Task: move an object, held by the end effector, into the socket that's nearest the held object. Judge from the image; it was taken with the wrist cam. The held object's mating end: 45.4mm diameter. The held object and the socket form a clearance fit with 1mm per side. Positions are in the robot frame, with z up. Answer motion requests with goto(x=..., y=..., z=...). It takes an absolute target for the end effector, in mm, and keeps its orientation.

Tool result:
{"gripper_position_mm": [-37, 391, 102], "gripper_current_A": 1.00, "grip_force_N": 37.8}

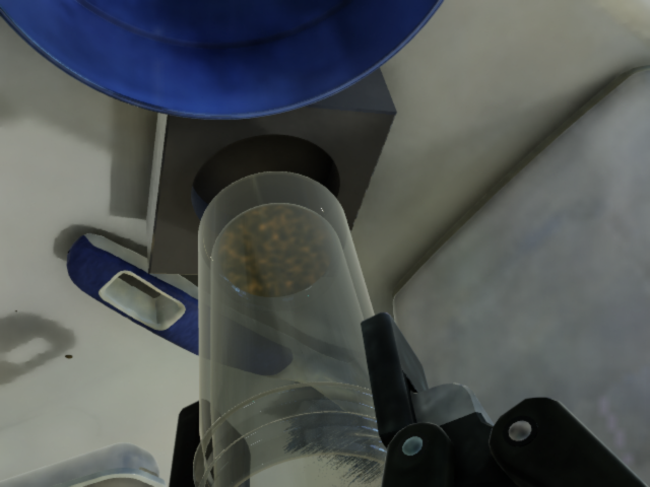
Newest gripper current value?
1.00 A

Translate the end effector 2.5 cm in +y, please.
goto(x=-37, y=416, z=102)

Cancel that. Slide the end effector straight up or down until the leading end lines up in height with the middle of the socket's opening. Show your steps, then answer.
Now at [-37, 391, 102]
Move by [0, 0, -15]
x: -37 + 0 = -37
y: 391 + 0 = 391
z: 102 - 15 = 87
Answer: goto(x=-37, y=391, z=87)
